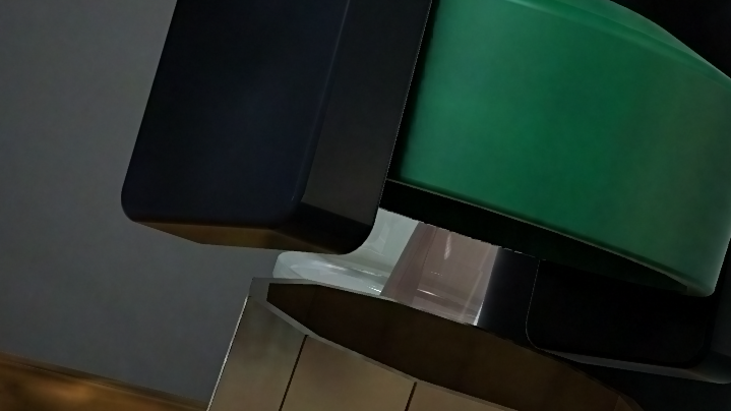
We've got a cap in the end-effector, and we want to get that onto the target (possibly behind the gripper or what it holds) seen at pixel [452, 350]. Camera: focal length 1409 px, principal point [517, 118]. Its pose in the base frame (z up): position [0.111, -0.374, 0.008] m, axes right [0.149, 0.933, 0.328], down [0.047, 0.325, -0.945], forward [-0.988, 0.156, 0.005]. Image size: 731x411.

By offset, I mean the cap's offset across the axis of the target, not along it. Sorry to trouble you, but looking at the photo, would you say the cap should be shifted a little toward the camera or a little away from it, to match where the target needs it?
toward

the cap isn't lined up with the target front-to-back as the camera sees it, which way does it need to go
forward, toward the camera

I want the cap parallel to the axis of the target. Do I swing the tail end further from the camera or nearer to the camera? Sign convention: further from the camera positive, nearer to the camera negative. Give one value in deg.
-8.2

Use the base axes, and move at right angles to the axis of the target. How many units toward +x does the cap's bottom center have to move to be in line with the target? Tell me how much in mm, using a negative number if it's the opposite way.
1

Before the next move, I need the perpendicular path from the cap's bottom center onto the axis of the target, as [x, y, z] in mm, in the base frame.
[1.1, 1.7, 0.0]

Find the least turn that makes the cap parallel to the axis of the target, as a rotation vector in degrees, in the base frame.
[0, 8, 0]
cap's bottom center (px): [472, 224]
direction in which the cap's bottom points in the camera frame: [-0.30, 0.94, -0.15]
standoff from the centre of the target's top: 10 mm
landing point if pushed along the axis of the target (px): [432, 341]
